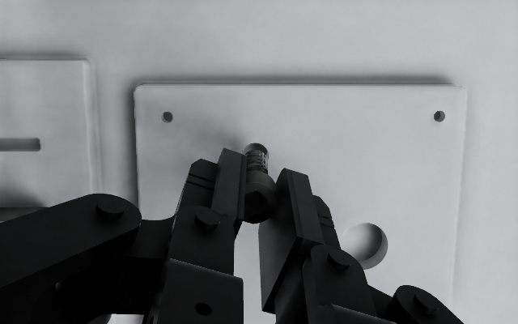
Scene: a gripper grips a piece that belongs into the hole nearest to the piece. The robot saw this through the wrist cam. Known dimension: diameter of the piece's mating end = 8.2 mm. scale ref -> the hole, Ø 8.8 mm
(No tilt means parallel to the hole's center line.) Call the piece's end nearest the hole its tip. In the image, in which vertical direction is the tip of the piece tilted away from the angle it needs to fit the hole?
Up

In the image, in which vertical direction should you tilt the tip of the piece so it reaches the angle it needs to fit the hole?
Down

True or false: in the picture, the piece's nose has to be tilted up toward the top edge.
False
